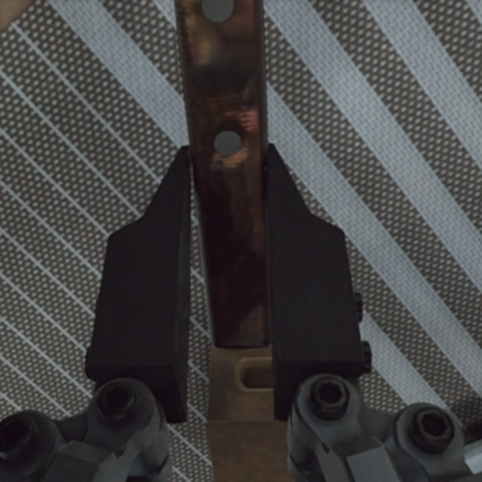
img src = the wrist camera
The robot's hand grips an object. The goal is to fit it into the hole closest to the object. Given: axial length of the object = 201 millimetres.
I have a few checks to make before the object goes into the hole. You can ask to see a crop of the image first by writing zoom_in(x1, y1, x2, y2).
zoom_in(140, 130, 420, 410)
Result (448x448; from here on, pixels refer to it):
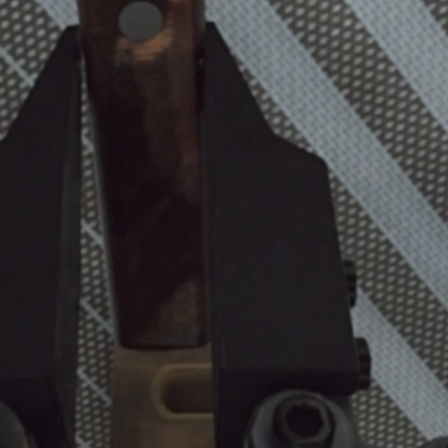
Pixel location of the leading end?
(164,335)
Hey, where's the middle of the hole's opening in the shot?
(211,389)
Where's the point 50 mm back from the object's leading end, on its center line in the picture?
(148,91)
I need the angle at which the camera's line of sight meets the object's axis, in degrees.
43 deg
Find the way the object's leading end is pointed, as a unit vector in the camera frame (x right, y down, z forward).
[0.05, 0.80, 0.60]
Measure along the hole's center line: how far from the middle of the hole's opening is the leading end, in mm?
13.2 mm
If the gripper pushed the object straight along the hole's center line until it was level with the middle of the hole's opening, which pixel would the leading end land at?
(167,385)
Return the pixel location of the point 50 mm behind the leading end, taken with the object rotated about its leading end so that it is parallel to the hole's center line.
(150,90)
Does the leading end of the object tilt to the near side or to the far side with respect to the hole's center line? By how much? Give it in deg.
0 deg
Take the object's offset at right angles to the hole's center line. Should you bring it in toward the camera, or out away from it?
In toward the camera
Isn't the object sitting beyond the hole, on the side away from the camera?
Yes
